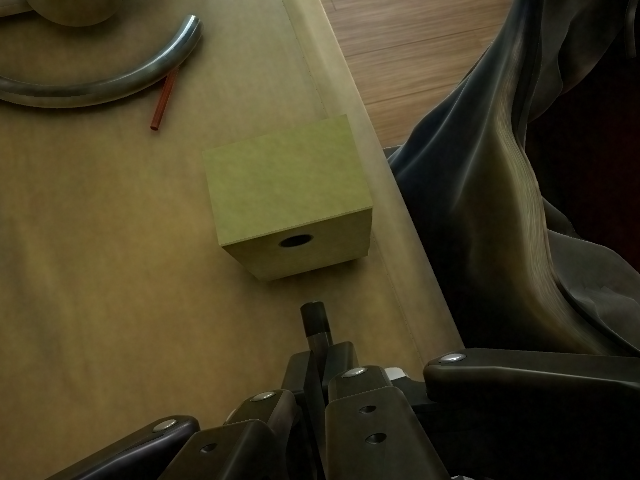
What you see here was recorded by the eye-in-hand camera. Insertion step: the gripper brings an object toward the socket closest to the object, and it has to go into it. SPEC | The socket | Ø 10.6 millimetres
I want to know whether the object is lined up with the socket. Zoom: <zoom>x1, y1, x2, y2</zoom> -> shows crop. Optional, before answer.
<zoom>160, 190, 380, 410</zoom>
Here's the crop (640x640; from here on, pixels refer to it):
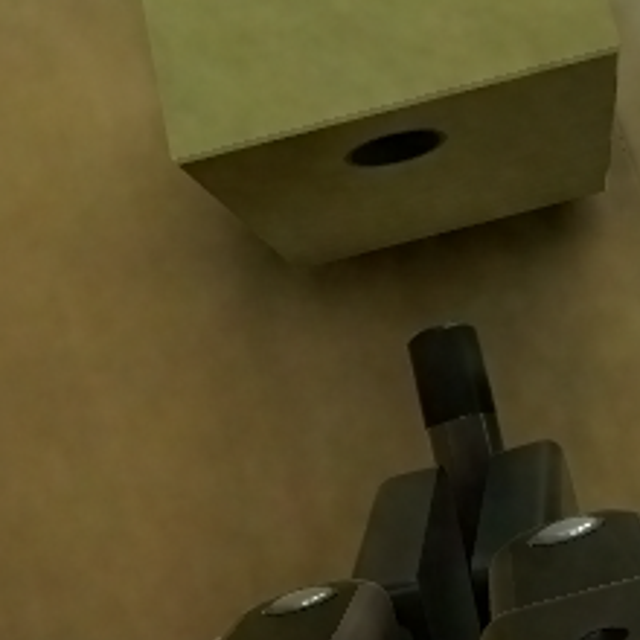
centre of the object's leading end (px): [439, 329]
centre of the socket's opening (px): [395, 148]
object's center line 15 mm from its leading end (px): [471, 465]
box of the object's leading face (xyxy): [403, 317, 474, 340]
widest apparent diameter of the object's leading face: 73 px
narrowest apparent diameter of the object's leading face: 14 px
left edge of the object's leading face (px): [403, 337]
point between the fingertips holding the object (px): [495, 565]
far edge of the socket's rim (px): [399, 161]
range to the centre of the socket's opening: 14.7 cm
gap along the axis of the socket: 21.1 mm
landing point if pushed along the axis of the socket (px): [396, 149]
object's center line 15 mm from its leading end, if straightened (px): [471, 466]
